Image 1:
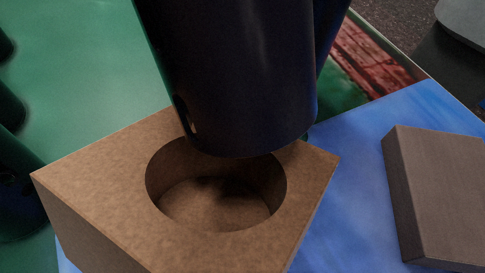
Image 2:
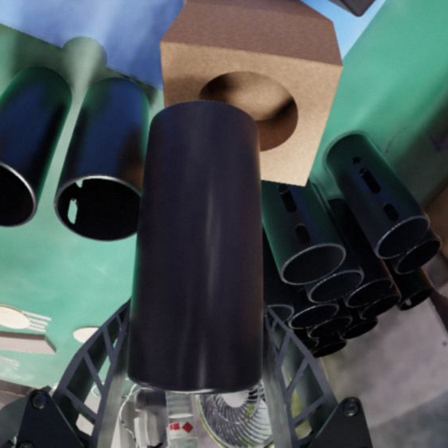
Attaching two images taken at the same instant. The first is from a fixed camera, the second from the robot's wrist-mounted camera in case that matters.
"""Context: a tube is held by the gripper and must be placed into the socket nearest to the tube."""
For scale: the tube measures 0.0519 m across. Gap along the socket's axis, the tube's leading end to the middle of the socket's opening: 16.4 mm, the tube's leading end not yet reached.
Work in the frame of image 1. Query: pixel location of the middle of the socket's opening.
[218, 171]
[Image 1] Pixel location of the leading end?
[249, 116]
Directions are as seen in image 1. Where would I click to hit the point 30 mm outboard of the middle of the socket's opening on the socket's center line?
[226, 101]
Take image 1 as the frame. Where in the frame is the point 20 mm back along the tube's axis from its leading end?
[238, 68]
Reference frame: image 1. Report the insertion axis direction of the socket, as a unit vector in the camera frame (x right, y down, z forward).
[-0.13, 0.81, 0.57]
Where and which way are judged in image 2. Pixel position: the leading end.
[204, 131]
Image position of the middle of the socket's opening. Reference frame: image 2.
[246, 115]
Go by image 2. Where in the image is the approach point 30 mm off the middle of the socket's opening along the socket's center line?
[238, 157]
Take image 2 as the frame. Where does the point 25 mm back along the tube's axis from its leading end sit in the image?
[202, 179]
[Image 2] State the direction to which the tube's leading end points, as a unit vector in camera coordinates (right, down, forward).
[0.03, -0.87, 0.49]
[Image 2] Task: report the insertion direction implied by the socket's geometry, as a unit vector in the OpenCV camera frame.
[0.20, -0.68, 0.71]
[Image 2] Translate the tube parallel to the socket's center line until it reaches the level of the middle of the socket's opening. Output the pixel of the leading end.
[210, 110]
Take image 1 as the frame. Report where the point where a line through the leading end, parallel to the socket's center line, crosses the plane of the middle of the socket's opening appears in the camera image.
[243, 149]
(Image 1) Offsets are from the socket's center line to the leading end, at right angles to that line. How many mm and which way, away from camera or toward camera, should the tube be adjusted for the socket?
16.1 mm toward the camera.
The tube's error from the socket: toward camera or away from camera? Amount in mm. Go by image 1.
Away from camera, 16.1 mm.
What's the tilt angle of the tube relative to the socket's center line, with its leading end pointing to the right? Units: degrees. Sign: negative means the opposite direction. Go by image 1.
19
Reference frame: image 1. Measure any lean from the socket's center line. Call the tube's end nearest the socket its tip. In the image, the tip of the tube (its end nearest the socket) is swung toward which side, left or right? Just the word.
right
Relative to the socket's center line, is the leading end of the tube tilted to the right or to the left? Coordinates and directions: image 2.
left
